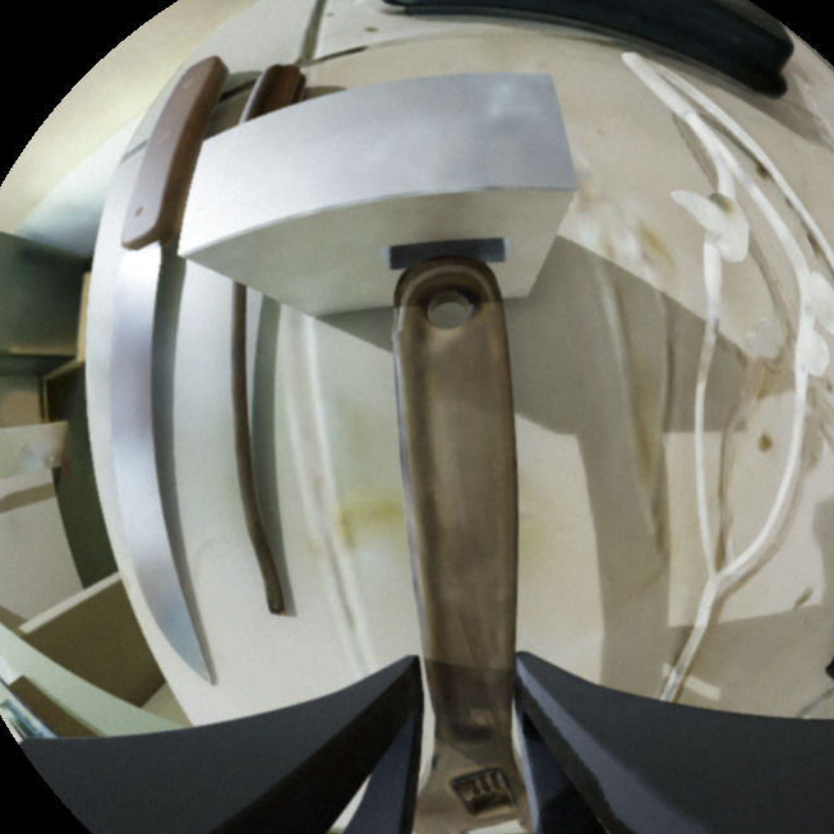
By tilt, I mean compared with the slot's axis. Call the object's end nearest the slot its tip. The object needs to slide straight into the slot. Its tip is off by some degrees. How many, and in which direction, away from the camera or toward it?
6 degrees, away from the camera.
